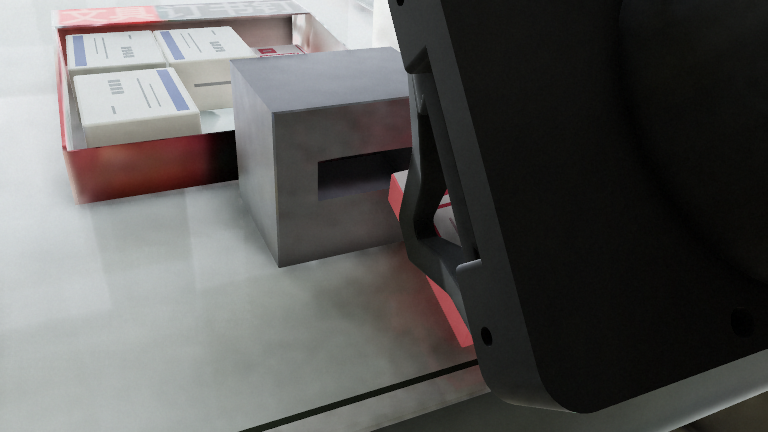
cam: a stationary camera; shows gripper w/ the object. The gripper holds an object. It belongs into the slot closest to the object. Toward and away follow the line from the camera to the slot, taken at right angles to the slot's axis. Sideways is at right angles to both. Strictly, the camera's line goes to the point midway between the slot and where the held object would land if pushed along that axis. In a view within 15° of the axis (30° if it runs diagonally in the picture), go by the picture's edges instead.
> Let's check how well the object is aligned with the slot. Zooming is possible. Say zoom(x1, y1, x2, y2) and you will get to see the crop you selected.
zoom(270, 30, 570, 330)
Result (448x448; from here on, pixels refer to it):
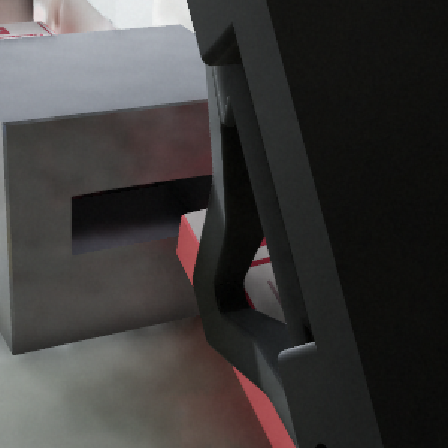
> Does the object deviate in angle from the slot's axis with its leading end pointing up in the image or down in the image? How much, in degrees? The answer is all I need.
14.3 degrees up
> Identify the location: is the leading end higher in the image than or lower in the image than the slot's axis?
Higher
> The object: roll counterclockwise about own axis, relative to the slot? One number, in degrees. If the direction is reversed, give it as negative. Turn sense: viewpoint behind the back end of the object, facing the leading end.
7.0
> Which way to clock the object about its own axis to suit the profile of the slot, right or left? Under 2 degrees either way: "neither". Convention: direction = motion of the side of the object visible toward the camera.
Right
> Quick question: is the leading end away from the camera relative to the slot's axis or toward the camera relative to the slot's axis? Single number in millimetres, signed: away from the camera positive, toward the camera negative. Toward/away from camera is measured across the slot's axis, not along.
15.3
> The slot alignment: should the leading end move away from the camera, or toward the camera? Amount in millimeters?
15.3 mm toward
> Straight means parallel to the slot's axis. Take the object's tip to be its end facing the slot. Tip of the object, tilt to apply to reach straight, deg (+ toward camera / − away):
-14.5°
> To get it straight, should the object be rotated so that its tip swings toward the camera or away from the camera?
Away from the camera
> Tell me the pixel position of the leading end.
(245, 217)
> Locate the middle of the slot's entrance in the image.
(144, 213)
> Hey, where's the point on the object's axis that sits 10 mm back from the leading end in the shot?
(265, 253)
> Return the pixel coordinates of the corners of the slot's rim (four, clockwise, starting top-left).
(71, 195), (214, 173), (210, 230), (71, 255)
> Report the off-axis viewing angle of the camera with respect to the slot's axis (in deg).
36.2
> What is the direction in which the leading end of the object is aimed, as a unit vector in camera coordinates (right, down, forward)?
[-0.37, -0.76, 0.54]
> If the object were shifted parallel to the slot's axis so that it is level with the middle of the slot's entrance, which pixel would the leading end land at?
(233, 206)
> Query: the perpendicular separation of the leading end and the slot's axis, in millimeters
20.7
